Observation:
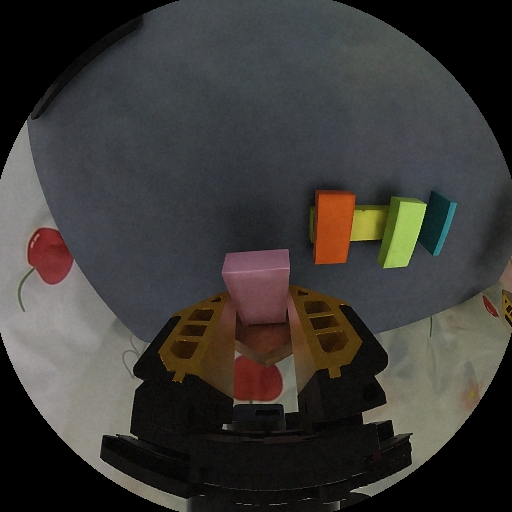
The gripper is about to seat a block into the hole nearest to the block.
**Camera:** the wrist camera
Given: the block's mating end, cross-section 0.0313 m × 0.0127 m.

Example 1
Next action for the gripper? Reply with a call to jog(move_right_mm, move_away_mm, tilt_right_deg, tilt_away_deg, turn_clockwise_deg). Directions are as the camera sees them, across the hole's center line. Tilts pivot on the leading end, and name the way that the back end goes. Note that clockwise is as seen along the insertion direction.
jog(0.2, -0.3, 0, 11, 2)
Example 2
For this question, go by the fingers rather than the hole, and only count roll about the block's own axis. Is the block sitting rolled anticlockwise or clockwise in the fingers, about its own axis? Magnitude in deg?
0°
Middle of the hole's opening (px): (265, 318)
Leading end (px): (264, 316)
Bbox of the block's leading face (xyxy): [243, 307, 286, 325]
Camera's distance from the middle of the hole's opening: 13.8 cm
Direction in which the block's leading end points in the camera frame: [0.10, 0.68, 0.73]
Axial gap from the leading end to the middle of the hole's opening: 1.7 mm
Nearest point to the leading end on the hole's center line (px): (264, 316)
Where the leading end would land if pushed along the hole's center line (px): (264, 317)
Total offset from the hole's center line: 0.3 mm
